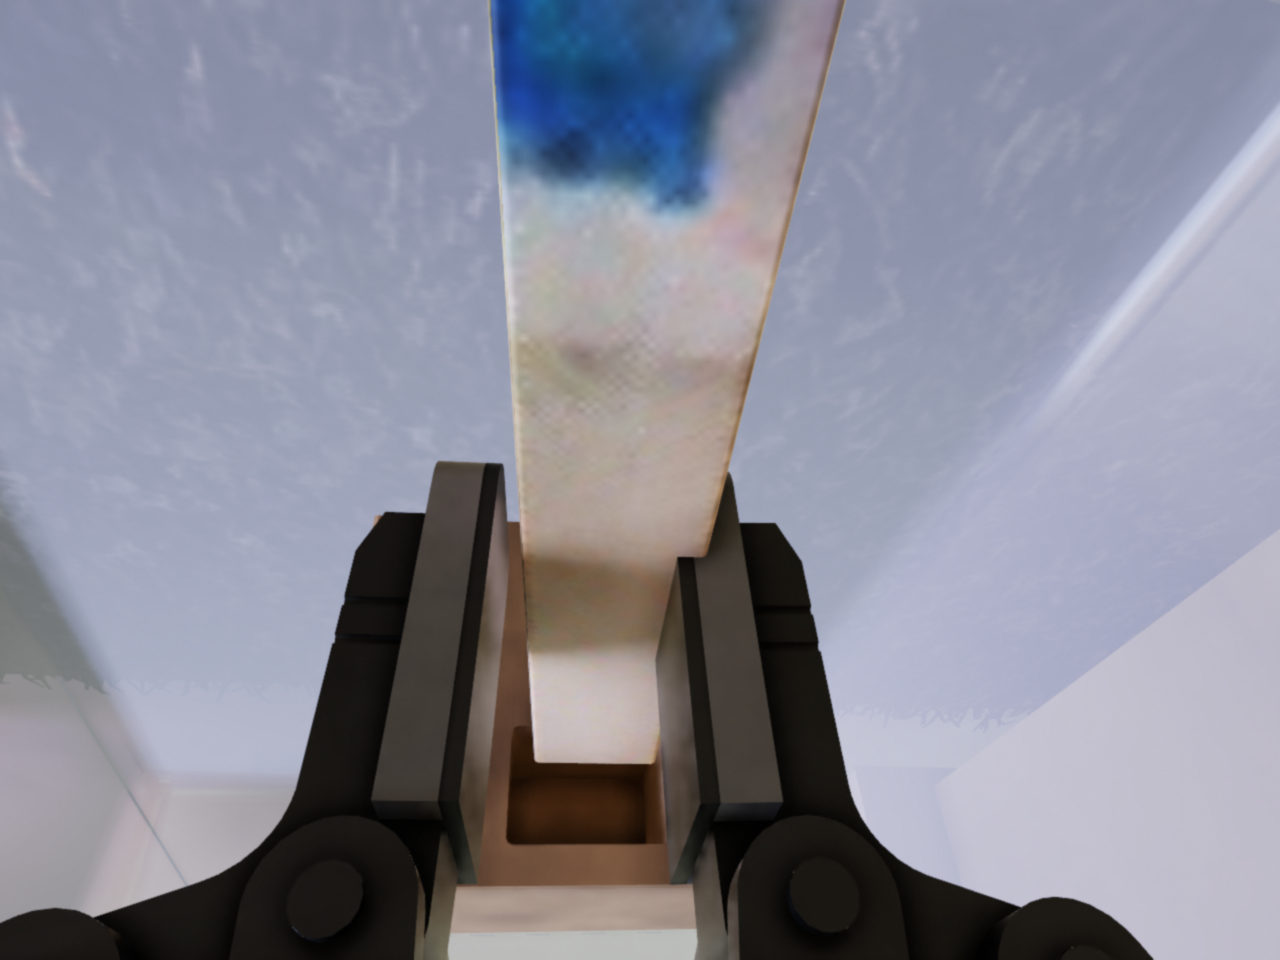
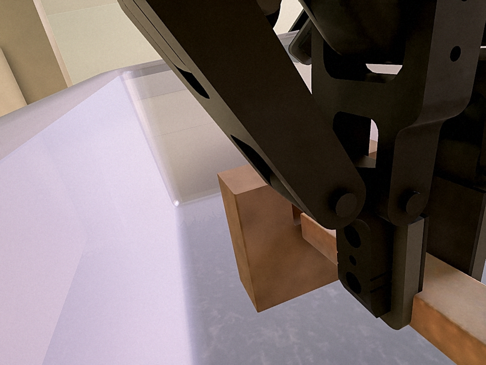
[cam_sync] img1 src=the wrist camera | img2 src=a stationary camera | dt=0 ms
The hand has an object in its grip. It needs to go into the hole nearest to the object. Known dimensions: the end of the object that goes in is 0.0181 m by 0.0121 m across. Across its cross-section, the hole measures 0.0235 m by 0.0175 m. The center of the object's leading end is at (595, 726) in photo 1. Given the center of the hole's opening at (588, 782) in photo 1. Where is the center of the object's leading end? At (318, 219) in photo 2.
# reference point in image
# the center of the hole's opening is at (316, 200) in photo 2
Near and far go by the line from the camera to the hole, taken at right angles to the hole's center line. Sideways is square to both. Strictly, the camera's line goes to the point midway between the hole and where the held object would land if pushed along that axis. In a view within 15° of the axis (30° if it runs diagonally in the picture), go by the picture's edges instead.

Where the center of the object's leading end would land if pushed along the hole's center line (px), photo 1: (594, 731)
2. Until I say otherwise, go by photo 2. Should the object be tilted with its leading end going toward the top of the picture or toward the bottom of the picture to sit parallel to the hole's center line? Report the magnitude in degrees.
3° up
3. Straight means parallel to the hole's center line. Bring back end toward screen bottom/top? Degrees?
Toward screen bottom, 3°
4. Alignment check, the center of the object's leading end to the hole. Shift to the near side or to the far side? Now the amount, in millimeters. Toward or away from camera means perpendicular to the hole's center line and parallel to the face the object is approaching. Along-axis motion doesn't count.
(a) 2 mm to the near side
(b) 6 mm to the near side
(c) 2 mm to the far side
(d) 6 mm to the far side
b
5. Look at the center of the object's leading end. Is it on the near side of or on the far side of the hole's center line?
Far side
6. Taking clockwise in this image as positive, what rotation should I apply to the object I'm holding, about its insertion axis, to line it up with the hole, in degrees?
-2°
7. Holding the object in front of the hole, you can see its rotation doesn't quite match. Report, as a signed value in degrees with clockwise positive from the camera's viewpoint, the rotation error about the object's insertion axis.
+2 degrees
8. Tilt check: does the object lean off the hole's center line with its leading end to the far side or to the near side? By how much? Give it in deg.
1° to the near side
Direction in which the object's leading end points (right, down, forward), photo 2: [-0.38, -0.31, 0.87]
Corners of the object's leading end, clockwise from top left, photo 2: (299, 213), (335, 200), (336, 224), (301, 237)
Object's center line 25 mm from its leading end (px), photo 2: (358, 246)
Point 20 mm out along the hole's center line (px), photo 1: (602, 726)
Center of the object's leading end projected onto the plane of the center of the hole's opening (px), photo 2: (316, 217)
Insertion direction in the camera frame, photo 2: [-0.33, -0.34, 0.88]
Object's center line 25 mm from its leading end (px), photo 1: (603, 650)
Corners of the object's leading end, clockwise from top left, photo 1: (538, 688), (652, 690), (654, 765), (533, 764)
